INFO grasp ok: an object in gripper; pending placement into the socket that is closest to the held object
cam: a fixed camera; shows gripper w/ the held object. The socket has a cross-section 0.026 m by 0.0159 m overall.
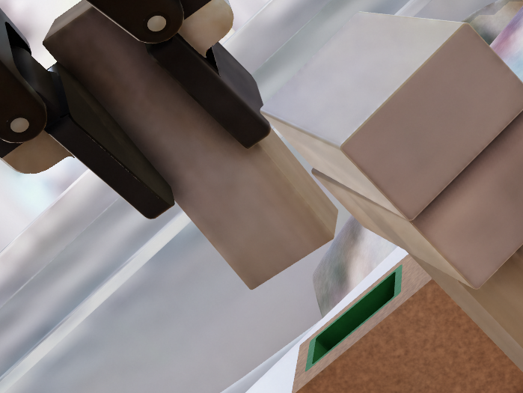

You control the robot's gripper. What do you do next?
Tilt the object's top 5° left and 6° away from the camera, pivoting on its lower end. Twist it 5° counterclockwise, as seen from its top. Move the object 1.2 mm left and 1.5 mm toward the camera. Then slide it straight in.
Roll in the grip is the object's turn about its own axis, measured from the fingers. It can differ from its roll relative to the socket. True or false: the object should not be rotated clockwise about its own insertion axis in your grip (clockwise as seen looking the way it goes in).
True
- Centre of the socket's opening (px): (354, 317)
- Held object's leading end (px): (295, 251)
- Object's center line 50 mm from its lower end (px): (161, 89)
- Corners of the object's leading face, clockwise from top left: (257, 262), (339, 210), (335, 238), (250, 292)
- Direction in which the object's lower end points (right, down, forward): [0.59, 0.73, 0.34]
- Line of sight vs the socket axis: 75°
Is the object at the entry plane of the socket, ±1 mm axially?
No
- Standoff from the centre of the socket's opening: 21.0 mm
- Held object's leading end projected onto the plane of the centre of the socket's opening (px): (356, 312)
